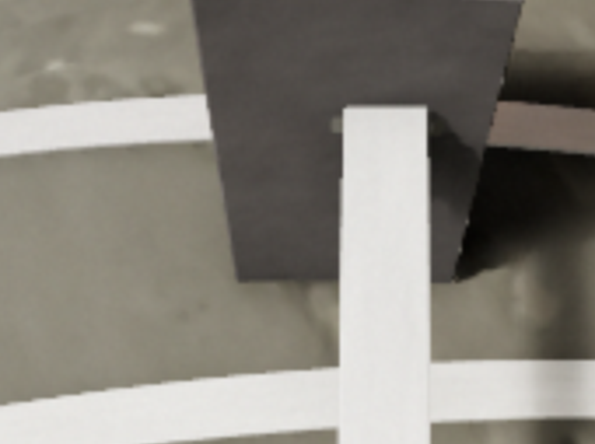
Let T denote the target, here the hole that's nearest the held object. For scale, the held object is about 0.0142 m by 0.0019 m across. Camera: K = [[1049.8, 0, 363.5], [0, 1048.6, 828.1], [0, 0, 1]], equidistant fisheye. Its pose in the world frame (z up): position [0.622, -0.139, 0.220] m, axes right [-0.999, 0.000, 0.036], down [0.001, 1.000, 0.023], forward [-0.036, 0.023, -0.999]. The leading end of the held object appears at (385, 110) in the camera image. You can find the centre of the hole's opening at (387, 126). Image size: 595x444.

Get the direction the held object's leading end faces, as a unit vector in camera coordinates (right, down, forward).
[0.01, -1.00, -0.08]
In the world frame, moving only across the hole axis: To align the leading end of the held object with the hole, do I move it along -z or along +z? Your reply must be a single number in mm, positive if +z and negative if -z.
-5.6
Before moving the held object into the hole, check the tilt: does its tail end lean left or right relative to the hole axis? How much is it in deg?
1° left
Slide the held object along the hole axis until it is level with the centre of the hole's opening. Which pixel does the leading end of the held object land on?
(385, 107)
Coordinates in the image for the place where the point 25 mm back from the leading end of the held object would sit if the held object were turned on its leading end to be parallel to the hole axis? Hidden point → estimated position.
(386, 226)
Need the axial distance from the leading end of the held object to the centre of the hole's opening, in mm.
0.6
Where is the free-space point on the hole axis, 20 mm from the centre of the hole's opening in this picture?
(388, 215)
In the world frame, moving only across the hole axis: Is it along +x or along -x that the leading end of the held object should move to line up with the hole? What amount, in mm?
0.7 mm -x
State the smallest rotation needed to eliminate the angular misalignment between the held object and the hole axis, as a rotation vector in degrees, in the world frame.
[3, 0, 0]
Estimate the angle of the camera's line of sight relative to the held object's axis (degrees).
55
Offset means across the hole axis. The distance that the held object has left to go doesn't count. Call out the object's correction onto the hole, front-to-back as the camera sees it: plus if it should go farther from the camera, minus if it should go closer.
+5.7 mm
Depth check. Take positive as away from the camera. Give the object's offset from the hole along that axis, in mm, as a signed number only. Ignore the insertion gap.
-5.7
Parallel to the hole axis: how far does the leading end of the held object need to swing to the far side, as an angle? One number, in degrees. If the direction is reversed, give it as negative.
3
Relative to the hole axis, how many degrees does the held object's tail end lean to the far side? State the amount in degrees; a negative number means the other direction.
3
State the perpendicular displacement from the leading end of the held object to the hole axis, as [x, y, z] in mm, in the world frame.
[-0.7, 0.0, -5.6]
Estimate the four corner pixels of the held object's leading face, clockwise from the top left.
(343, 107), (427, 107), (427, 113), (344, 113)
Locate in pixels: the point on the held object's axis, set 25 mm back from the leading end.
(385, 230)
